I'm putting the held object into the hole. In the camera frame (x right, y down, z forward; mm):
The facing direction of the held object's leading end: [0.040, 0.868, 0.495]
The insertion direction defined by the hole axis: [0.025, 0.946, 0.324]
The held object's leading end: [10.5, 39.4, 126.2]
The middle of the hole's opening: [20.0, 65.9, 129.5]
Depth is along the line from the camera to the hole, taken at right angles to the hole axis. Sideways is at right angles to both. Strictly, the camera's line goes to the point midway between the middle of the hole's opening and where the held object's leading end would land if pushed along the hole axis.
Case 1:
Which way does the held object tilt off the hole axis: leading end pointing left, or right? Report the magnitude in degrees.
0°
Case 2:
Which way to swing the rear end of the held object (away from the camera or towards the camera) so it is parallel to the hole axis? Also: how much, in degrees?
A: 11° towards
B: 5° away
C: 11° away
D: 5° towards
C
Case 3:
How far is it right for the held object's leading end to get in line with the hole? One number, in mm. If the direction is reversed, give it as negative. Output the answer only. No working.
9.5
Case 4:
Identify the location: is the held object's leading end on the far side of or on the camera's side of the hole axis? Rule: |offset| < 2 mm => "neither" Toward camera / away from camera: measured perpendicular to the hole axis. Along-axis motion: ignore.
far side
